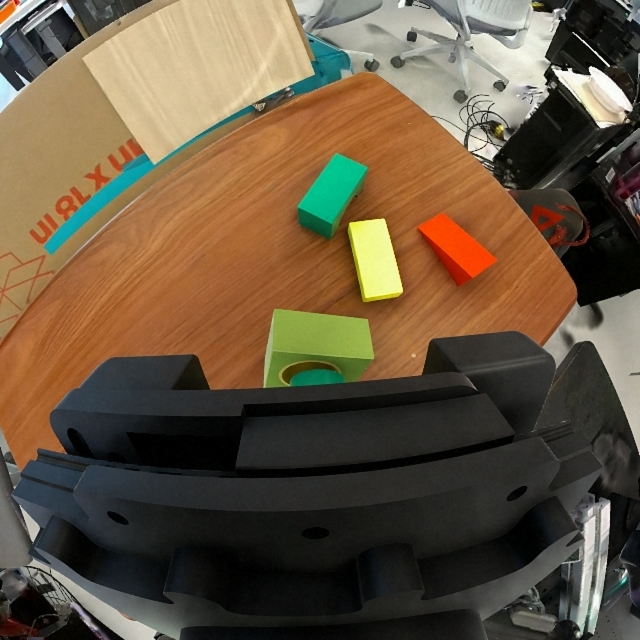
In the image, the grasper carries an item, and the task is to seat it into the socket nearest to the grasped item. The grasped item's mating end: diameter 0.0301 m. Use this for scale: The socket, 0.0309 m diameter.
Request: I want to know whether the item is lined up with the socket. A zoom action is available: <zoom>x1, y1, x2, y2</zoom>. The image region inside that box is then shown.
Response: <zoom>270, 300, 410, 440</zoom>
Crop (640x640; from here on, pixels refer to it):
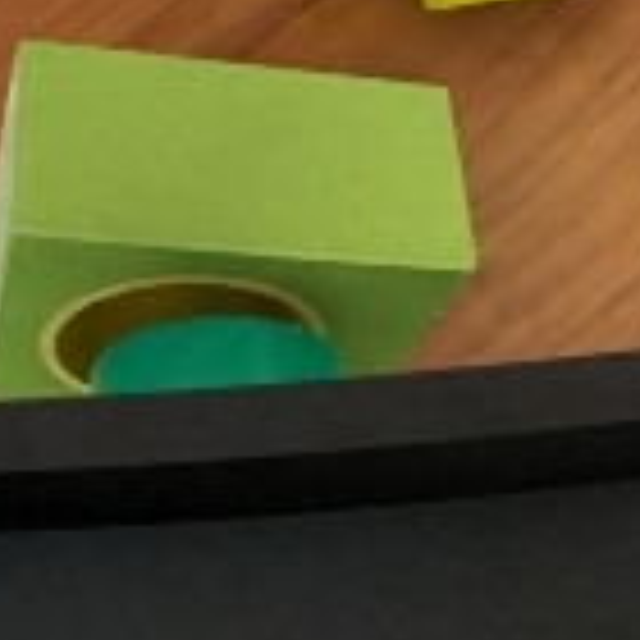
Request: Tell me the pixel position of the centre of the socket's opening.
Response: x=183, y=347
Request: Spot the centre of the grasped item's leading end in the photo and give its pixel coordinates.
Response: x=216, y=370
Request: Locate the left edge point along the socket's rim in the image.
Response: x=53, y=352
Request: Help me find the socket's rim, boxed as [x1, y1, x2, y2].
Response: [54, 283, 312, 402]
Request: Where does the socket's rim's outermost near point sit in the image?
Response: x=179, y=283
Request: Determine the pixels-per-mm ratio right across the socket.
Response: 8.4
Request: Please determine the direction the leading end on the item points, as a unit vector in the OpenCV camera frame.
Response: [-0.05, -0.81, 0.58]
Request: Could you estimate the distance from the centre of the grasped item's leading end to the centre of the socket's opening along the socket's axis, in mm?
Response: 3.0 mm
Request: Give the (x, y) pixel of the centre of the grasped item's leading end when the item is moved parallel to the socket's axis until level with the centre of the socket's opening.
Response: x=215, y=347
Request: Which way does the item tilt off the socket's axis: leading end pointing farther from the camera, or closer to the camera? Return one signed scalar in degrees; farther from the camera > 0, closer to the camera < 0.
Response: -1.6
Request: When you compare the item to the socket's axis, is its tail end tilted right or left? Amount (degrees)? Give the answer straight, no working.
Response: left, 0.2°
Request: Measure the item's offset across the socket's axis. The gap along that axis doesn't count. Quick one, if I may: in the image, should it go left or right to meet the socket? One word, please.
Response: left
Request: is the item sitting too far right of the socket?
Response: yes
